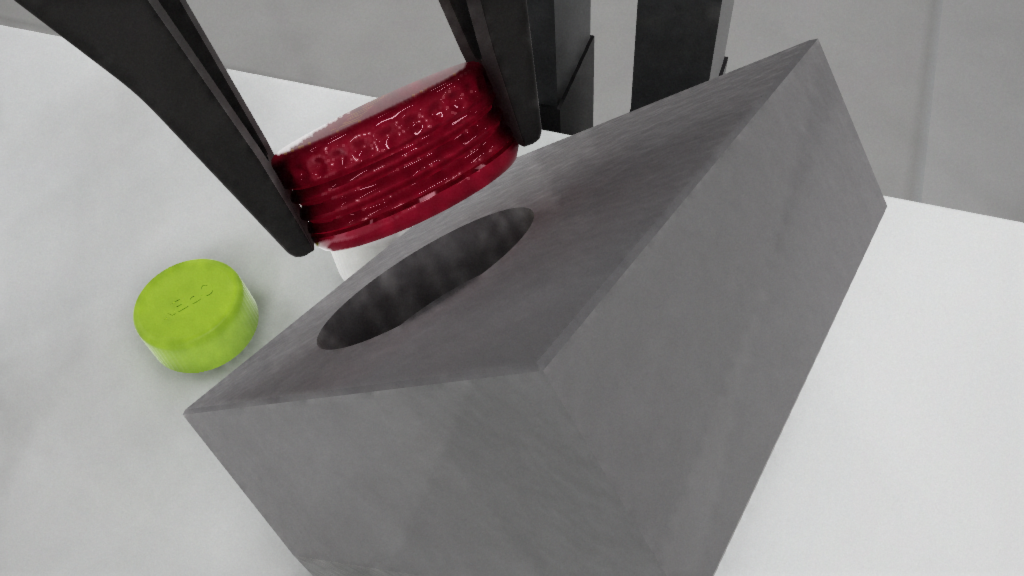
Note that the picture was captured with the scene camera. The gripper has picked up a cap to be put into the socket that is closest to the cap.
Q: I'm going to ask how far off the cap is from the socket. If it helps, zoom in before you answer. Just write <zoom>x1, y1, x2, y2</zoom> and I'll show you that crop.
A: <zoom>230, 40, 660, 470</zoom>
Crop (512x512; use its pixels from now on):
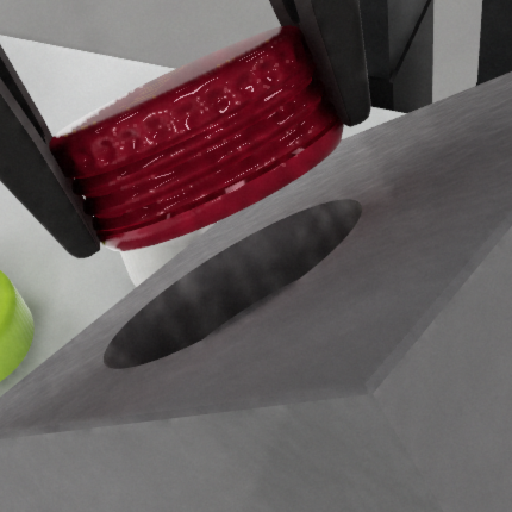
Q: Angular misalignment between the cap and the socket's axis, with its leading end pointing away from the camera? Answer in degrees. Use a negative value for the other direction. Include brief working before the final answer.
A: If it were straight, the cap would be seen about 82° from end-on
It's seen about 79° from end-on
Its tail end leans 82 - 79 = 3° toward the camera, so its leading end points away from the camera
So: 3
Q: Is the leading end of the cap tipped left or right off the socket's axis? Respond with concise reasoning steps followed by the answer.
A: Leading end at (225, 190)
10 mm back along its center line: (193, 126)
If it were straight, that would be at (188, 128)
The difference has a component of 6.4 px right
At about 7.16 px/mm, that's 6.4 / 7.16 = 0.9 mm
Its tail end leans asin(0.9 / 10) = 5° that way, so its leading end points left
So: left
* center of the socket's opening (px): (231, 278)
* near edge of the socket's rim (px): (248, 313)
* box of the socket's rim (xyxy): [104, 199, 361, 368]
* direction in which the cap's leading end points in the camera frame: [0.40, 0.85, 0.33]
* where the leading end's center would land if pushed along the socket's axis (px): (266, 256)
